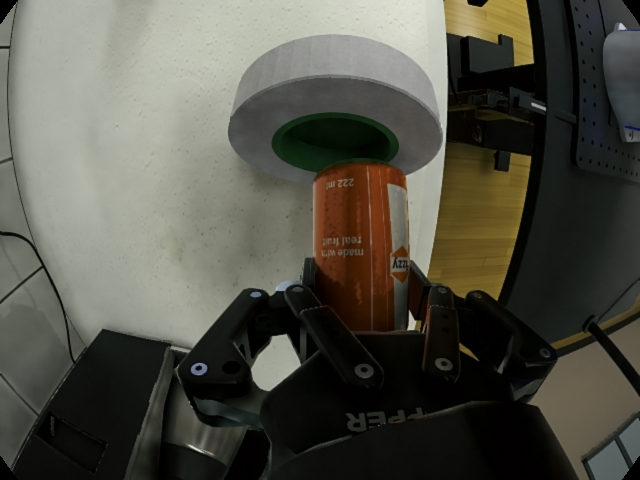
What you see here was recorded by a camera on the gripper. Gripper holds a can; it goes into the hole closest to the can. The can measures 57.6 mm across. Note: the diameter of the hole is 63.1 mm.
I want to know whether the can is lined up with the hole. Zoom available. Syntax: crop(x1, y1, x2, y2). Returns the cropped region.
crop(200, 80, 520, 400)
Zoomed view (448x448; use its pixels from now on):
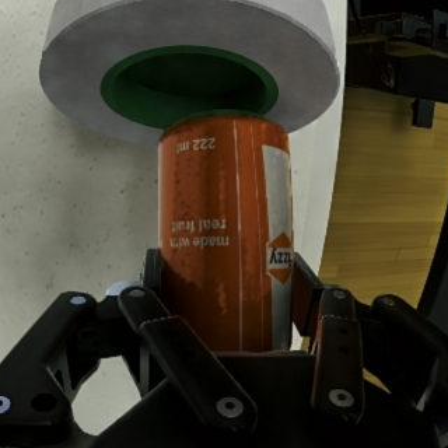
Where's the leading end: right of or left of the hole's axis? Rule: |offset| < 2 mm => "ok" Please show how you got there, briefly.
Leading end at (223, 128), hole at (189, 97)
Gap along the axis ≈ 5.0 mm
Pushed straight in, it lands at (223, 118)
Its miss has a component of 34.4 px right
Scale that way ≈ 2.33 px/mm
Offset = 34.4 / 2.33 = 14.8 mm
=> Right
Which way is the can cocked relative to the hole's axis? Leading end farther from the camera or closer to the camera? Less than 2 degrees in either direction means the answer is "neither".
Closer
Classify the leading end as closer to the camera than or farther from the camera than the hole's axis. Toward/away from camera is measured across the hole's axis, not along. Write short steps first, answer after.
Leading end at (223, 128), hole at (189, 97)
Gap along the axis ≈ 5.0 mm
Pushed straight in, it lands at (223, 118)
Its miss has a component of 20.6 px farther from the camera
Scale that way ≈ 1.04 px/mm
Offset = 20.6 / 1.04 = 19.8 mm
=> Farther
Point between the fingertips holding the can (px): (221, 266)
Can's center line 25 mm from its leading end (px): (225, 182)
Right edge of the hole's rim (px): (266, 99)
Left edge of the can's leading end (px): (170, 129)
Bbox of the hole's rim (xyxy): [110, 52, 267, 128]
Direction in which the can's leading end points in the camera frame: [0.01, -1.00, 0.09]
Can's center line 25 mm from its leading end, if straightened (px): (223, 181)
